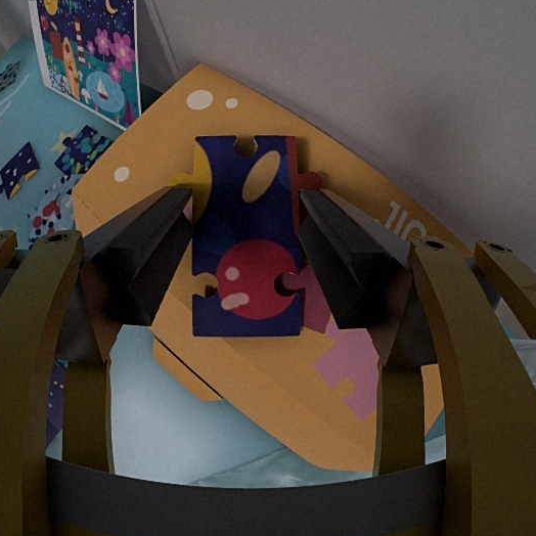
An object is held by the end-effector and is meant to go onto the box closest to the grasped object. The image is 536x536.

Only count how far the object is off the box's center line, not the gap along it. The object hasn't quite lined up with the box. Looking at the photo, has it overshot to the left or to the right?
It has overshot to the left.
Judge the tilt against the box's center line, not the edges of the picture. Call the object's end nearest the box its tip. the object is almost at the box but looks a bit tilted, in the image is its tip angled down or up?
its tip is angled up.
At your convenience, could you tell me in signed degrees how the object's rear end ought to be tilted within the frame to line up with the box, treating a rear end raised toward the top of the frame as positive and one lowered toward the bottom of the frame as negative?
+8°
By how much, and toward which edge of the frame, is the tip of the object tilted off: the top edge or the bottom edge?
8° toward the top edge
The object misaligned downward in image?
No
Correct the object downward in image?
Yes
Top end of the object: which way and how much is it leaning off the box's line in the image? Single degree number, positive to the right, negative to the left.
4°
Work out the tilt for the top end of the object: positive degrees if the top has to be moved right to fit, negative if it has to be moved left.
-4°
